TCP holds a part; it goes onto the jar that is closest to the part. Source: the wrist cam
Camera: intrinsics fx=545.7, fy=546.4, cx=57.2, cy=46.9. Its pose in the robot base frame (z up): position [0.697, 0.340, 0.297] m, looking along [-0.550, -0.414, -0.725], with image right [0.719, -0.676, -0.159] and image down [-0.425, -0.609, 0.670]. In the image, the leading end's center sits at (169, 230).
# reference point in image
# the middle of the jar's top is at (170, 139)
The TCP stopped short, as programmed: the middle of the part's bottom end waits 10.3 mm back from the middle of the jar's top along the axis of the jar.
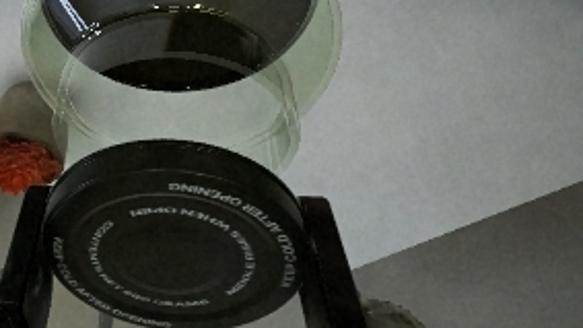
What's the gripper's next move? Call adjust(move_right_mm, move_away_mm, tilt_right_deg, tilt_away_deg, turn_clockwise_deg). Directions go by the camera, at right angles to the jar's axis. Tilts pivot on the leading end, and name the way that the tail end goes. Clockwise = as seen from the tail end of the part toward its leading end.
adjust(0.0, -25.3, -1, 7, 0)
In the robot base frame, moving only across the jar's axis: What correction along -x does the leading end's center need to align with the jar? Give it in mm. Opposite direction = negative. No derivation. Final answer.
-14.8
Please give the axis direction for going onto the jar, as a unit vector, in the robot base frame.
[0.00, 0.00, -1.00]
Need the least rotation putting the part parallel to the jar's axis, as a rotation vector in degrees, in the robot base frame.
[6, -5, 0]
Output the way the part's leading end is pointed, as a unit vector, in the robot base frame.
[-0.08, -0.10, -0.99]
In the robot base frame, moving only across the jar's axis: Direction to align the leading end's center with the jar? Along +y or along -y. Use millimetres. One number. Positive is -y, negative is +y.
-20.5
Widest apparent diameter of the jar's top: 250 px
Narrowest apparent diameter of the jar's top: 156 px
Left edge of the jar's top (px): (51, 134)
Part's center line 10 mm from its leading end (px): (169, 263)
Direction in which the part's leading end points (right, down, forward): [0.16, -0.57, 0.81]
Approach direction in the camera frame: [0.16, -0.67, 0.73]
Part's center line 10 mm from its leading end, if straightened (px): (168, 266)
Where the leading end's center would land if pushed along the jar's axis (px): (169, 196)
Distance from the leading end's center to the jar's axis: 25.3 mm
